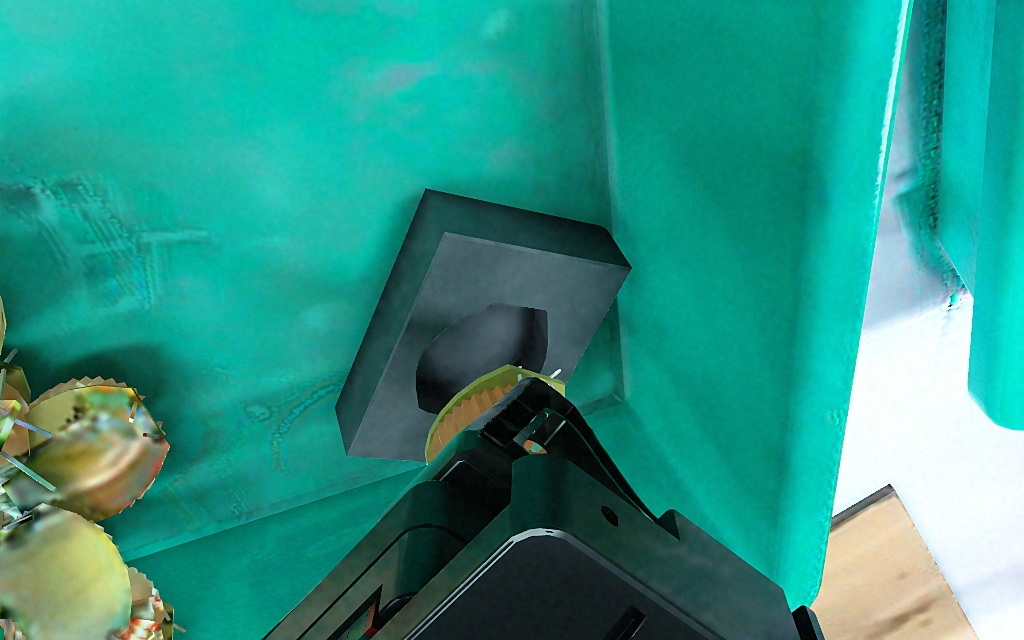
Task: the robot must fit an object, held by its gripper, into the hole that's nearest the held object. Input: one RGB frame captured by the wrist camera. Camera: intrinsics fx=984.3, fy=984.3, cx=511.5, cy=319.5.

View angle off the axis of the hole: 45 deg
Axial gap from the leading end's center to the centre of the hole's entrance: 18.5 mm
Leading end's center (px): (494, 423)
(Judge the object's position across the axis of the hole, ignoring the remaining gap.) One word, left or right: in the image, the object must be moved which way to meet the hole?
right
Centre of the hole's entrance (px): (482, 364)
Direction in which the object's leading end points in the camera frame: [-0.29, -0.62, 0.73]
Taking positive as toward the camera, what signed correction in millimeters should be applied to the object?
-0.8 mm
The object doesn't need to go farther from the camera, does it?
Yes, it does.
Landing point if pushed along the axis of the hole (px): (471, 366)
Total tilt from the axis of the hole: 0 deg
